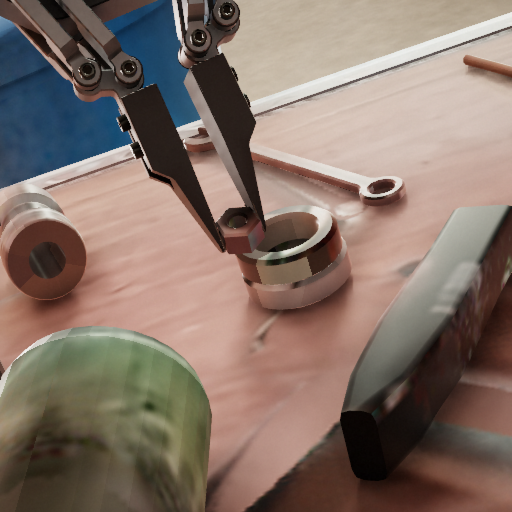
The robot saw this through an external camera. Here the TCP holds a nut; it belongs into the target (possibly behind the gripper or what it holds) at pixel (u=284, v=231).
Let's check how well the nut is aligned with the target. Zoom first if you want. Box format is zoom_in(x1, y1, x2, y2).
zoom_in(130, 150, 350, 370)
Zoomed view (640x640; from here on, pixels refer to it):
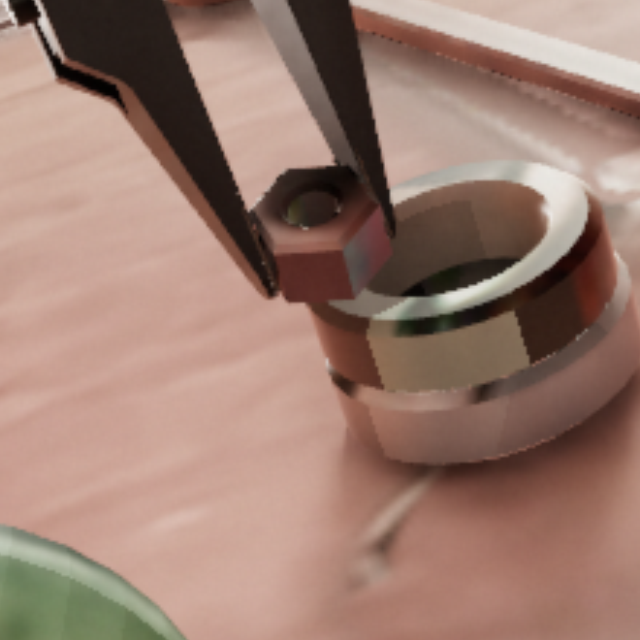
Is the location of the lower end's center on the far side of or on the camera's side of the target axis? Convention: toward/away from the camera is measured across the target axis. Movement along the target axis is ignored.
Camera's side
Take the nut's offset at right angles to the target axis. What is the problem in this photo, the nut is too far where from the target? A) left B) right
A
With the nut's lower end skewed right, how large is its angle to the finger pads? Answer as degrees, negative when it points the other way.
0
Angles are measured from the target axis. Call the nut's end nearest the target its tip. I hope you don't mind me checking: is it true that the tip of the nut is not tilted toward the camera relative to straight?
Yes
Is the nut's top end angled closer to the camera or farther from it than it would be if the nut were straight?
It's angled closer to the camera.
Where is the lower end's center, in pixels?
(327, 262)
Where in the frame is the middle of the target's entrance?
(448, 237)
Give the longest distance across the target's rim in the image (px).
208 px
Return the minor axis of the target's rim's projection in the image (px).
101 px
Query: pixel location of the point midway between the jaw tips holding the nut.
(340, 275)
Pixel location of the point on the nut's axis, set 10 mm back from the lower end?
(311, 204)
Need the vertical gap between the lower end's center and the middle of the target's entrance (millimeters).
5 mm
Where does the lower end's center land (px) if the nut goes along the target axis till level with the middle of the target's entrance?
(339, 300)
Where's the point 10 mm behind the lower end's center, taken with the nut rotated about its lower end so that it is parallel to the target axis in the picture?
(303, 191)
